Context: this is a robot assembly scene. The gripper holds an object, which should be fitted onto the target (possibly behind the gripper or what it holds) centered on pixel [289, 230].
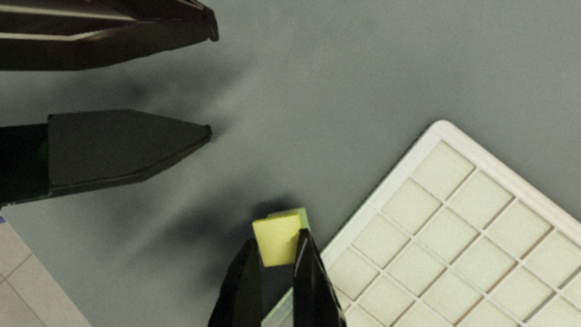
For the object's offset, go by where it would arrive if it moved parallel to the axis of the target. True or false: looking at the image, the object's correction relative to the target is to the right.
True
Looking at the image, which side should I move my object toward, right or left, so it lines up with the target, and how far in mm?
Right, 3.2 mm
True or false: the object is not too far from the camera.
True
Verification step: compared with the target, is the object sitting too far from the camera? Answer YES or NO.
NO
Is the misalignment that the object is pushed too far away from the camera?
No
